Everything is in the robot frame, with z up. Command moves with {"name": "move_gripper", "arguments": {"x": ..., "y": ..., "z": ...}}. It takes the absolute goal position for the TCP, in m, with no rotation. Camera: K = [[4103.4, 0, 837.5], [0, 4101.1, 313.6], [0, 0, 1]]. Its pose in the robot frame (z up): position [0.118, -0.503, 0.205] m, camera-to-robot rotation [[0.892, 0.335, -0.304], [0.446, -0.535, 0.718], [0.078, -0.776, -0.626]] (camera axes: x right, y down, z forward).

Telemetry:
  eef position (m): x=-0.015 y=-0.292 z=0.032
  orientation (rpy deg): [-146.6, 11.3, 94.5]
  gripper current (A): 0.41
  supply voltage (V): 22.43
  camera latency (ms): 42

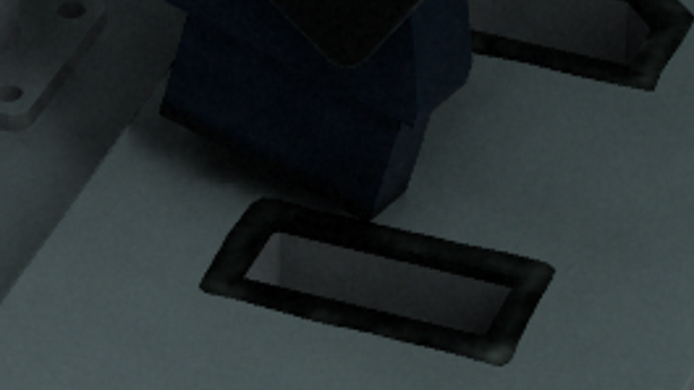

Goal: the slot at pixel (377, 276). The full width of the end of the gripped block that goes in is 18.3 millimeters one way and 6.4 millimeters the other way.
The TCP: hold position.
{"name": "move_gripper", "arguments": {"x": -0.015, "y": -0.292, "z": 0.032}}

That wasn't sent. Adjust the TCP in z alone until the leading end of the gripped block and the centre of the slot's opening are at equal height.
{"name": "move_gripper", "arguments": {"x": -0.015, "y": -0.292, "z": 0.029}}
